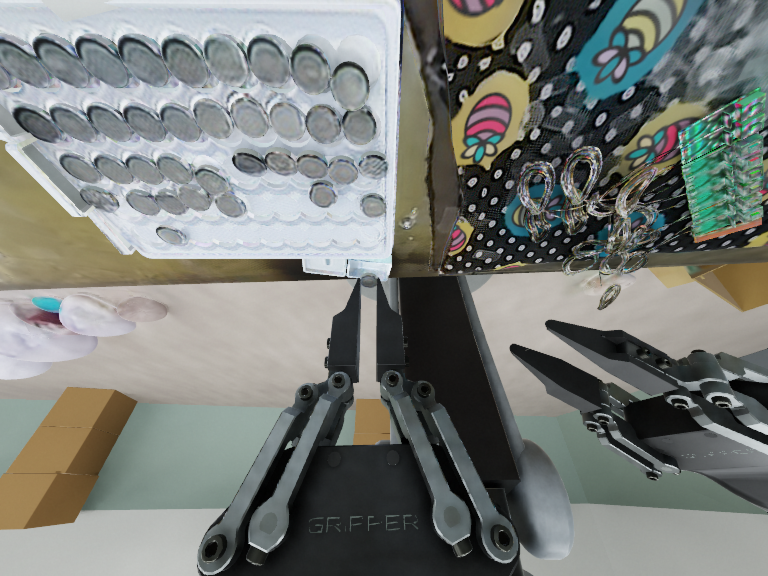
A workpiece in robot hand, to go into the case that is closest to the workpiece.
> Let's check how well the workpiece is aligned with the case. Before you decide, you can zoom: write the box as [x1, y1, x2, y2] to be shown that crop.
[310, 220, 410, 320]
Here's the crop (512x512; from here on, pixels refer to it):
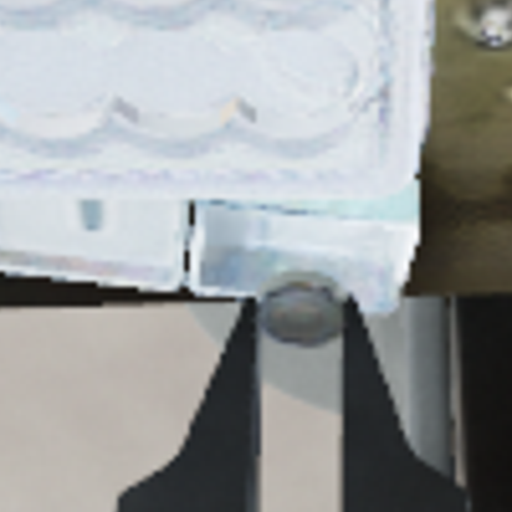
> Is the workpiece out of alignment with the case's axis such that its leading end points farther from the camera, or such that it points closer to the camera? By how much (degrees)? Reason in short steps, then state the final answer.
If it were straight, the workpiece would be seen about 50° from end-on
It's seen about 47° from end-on
Its tail end leans 50 - 47 = 3° closer to the camera, so its leading end points farther from the camera
=> 3° farther
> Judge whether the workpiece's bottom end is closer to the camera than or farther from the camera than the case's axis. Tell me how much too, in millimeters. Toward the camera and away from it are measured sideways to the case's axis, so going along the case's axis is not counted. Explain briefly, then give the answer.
Leading end at (301, 298), case at (300, 259)
Gap along the axis ≈ 9.6 mm
Pushed straight in, it lands at (304, 238)
Its miss has a component of 21.2 px closer to the camera
Scale that way ≈ 5.38 px/mm
Offset = 21.2 / 5.38 = 3.9 mm
=> 3.9 mm closer
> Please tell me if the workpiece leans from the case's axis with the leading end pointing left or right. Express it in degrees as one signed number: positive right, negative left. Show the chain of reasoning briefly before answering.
Leading end at (301, 298)
10 mm back along its center line: (300, 363)
If it were straight, that would be at (298, 366)
The difference has a component of 1.3 px right
At about 8.81 px/mm, that's 1.3 / 8.81 = 0.1 mm
Its tail end leans asin(0.1 / 10) = 1° that way, so its leading end points left
=> -1
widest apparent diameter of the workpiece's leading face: 97 px
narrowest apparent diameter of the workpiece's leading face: 66 px
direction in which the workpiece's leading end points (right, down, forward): [-0.02, -0.76, 0.65]
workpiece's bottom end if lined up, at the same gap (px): (298, 319)
